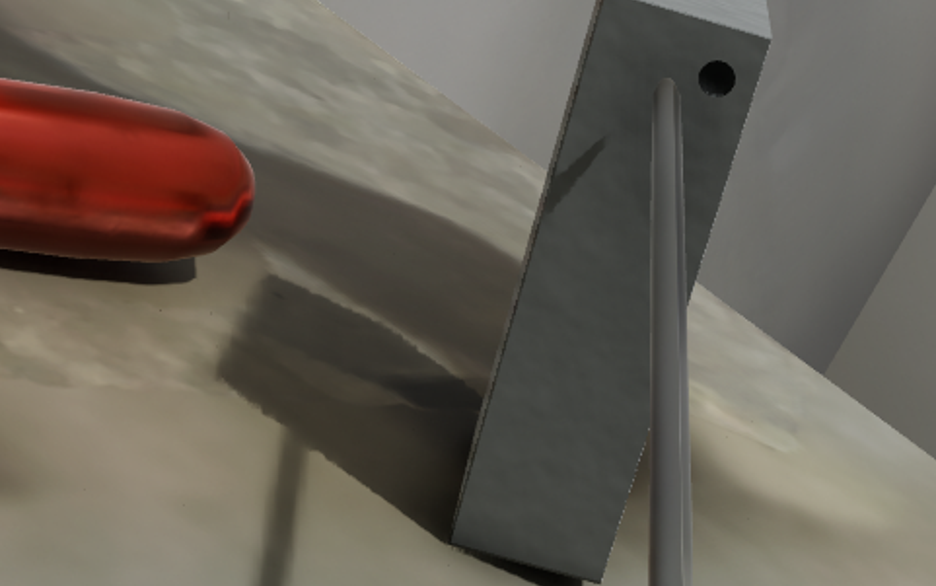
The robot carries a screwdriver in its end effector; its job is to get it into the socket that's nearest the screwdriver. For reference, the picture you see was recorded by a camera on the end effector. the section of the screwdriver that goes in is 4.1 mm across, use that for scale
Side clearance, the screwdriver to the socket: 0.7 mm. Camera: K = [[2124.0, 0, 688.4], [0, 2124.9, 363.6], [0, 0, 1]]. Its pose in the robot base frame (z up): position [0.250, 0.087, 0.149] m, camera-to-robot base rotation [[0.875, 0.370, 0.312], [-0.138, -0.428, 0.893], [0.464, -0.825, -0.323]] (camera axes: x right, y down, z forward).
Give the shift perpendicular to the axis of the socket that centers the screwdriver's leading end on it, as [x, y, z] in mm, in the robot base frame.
[6.6, -1.0, 3.0]

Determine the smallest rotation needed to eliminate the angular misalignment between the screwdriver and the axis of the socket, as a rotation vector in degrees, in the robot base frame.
[-7, 1, -4]

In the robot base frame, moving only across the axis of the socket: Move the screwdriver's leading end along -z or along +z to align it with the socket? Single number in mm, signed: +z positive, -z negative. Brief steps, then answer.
Move right ≈ 7.3 mm, along [0.88, -0.14, 0.46]
Move toward the bottom of the picture ≈ 0.5 mm, along [0.46, -0.07, -0.89]
z: 7.3 × 0.46 + 0.5 × -0.89 = 2.9 mm
So: 2.9

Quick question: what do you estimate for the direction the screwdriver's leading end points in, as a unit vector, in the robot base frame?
[0.08, 0.99, 0.11]

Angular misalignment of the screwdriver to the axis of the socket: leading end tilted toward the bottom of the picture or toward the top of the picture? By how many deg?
Up, 8°

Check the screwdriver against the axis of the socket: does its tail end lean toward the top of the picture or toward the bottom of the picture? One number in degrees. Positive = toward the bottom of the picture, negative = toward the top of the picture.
8

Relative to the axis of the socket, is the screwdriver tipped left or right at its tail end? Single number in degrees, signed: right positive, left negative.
1

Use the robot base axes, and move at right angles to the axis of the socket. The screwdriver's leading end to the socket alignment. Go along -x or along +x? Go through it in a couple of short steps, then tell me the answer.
Move right ≈ 7.3 mm, along [0.88, -0.14, 0.46]
Move toward the bottom of the picture ≈ 0.5 mm, along [0.46, -0.07, -0.89]
x: 7.3 × 0.88 + 0.5 × 0.46 = 6.7 mm
So: +x
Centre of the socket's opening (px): [716, 78]
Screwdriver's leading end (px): [666, 80]
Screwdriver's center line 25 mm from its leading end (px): [666, 150]
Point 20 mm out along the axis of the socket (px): [718, 114]
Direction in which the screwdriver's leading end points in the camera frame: [-0.01, -0.49, 0.87]
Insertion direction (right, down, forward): [0.00, -0.36, 0.93]

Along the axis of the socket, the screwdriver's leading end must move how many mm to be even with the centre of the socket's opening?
Hard to tell when looking along the axis: roughly 0 to 9 mm. A look from the side would help.
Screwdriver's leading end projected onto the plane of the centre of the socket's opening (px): [666, 75]
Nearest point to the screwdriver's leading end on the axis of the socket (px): [717, 84]
